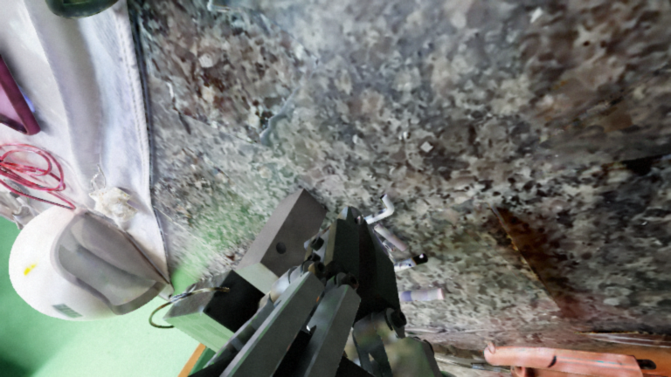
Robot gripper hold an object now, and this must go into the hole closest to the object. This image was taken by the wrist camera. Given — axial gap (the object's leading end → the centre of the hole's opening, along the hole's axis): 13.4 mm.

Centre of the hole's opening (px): [281, 247]
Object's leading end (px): [307, 246]
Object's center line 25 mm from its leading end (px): [330, 231]
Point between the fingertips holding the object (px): [351, 215]
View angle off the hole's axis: 38°
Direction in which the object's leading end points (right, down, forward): [-0.63, 0.51, 0.58]
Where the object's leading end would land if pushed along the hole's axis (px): [295, 250]
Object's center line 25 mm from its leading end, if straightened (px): [334, 237]
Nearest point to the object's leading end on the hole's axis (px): [293, 243]
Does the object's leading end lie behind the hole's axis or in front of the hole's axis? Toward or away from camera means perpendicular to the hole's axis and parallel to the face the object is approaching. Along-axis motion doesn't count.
Behind
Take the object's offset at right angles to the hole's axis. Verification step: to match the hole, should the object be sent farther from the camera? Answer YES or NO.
NO
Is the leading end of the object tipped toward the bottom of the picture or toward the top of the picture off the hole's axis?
Down
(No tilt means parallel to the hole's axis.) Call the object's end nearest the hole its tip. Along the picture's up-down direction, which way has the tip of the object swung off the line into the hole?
Downward
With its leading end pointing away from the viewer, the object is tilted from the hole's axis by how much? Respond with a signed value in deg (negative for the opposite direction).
2
